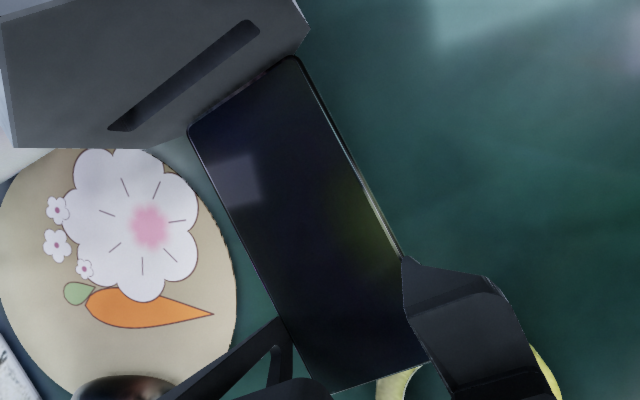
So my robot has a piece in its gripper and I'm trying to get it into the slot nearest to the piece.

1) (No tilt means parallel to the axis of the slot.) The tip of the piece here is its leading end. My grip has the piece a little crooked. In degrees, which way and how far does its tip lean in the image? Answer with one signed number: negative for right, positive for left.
-2°
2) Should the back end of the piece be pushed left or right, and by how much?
Right, 2°
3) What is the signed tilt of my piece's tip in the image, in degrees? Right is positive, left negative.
2°
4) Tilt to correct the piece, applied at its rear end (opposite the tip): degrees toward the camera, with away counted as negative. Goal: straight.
-2°
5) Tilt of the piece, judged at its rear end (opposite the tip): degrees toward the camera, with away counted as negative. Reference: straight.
2°
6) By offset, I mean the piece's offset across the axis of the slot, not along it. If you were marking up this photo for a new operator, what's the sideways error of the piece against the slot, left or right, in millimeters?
Right, 20.0 mm
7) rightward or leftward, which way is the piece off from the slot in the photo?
rightward
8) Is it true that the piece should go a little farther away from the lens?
No
